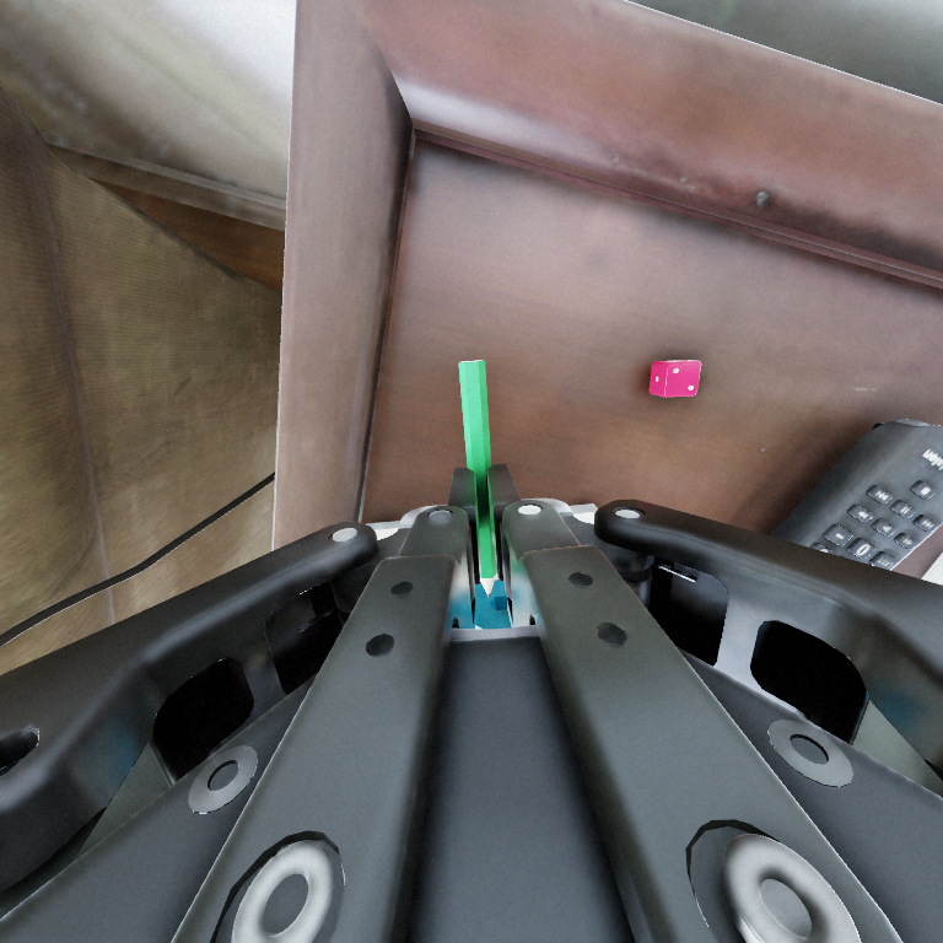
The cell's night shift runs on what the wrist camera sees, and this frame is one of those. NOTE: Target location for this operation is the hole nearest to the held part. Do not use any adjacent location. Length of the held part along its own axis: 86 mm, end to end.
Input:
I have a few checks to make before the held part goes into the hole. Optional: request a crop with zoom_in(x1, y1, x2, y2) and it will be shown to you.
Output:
zoom_in(440, 520, 580, 660)
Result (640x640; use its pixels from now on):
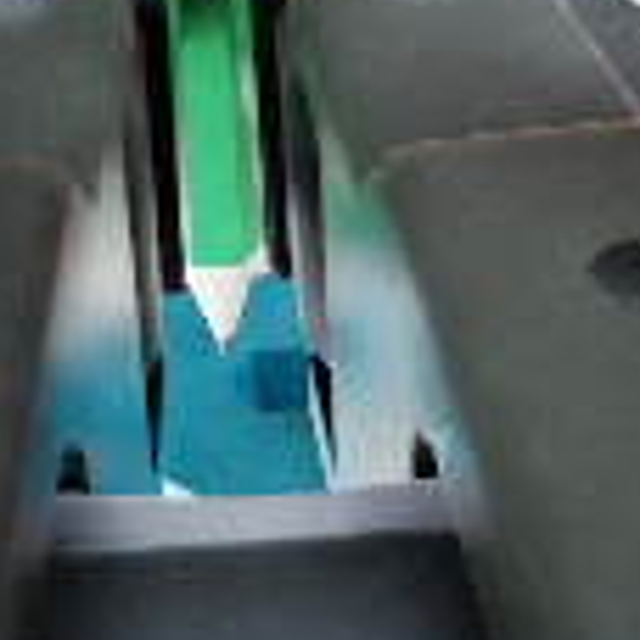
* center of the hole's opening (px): [278, 379]
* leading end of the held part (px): [225, 355]
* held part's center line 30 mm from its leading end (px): [202, 37]
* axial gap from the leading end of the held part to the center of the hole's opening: 7 mm
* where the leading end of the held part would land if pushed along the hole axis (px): [231, 423]
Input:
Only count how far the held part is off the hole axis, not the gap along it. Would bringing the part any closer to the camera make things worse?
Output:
Yes
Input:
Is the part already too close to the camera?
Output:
Yes
